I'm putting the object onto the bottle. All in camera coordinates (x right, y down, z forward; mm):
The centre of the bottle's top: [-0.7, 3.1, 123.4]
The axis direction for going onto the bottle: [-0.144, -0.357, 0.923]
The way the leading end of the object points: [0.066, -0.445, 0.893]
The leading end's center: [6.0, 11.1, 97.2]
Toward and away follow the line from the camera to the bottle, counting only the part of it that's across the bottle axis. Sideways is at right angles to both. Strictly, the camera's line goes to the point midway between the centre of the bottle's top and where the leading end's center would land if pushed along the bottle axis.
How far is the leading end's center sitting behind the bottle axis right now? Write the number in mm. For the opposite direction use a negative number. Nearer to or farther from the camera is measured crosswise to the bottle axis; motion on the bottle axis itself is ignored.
-0.9
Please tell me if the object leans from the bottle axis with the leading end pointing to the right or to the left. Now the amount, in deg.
Right, 13.1 degrees
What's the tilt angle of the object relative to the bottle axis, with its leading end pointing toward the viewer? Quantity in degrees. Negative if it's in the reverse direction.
0.9
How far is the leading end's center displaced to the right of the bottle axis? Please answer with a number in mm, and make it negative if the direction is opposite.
3.2
